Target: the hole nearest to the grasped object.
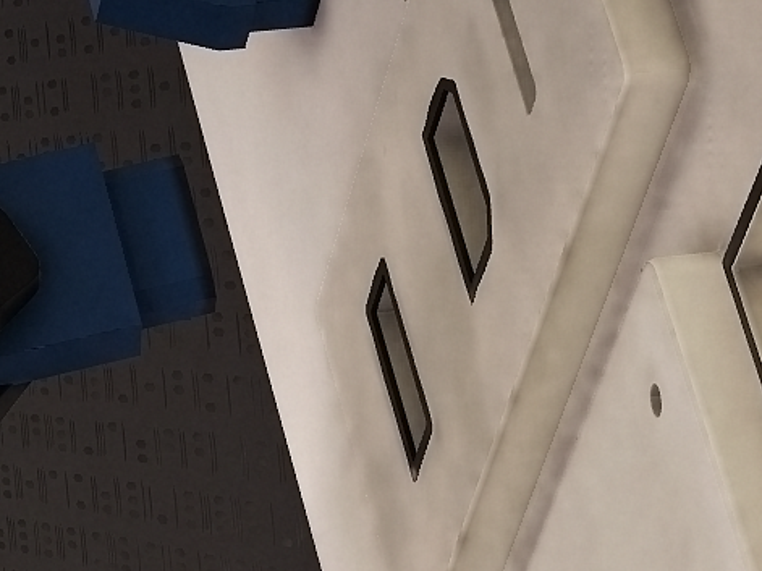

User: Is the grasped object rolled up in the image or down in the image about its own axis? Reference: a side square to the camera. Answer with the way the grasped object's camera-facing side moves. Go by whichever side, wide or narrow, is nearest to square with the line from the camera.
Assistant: up
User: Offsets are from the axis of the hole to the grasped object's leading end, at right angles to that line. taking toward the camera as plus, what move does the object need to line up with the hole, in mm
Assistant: +3 mm
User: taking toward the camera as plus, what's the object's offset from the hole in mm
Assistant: -3 mm
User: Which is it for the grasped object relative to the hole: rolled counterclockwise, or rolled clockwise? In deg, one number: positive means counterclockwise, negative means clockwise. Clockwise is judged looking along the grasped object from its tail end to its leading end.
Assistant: -14.9
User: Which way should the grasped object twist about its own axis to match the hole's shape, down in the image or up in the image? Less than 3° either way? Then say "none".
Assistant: up
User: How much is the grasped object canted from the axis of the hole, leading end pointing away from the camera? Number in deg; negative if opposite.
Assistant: -9.0
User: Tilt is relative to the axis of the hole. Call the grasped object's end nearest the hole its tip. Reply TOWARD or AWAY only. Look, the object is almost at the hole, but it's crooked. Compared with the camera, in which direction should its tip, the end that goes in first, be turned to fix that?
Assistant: AWAY
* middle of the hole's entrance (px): [459, 180]
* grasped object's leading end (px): [197, 230]
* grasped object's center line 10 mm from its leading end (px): [106, 251]
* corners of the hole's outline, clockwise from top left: [447, 75], [492, 224], [471, 286], [427, 138]
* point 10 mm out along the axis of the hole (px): [371, 189]
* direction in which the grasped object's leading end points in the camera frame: [0.96, -0.23, 0.15]
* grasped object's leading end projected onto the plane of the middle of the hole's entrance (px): [454, 204]
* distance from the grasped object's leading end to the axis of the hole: 4 mm
